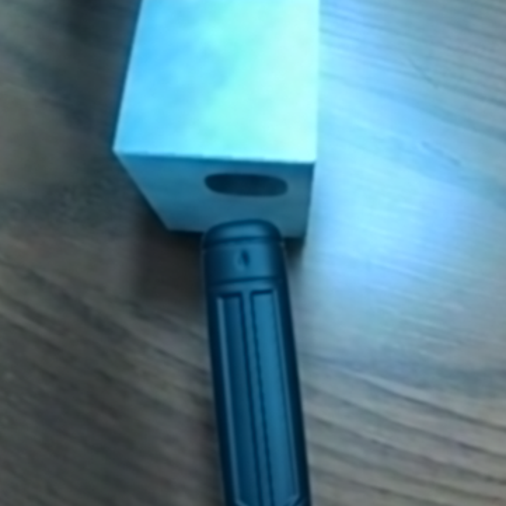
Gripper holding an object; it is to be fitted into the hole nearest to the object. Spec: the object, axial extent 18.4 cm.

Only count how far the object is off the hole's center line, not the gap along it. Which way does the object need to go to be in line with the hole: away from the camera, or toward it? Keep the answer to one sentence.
It needs to go away from the camera.
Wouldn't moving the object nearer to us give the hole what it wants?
No
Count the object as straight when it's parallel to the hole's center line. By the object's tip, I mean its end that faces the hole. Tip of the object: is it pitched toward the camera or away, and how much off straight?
Away, 7°
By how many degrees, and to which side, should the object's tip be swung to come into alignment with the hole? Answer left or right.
9 degrees, right
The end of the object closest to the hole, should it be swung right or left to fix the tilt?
It should be swung right.
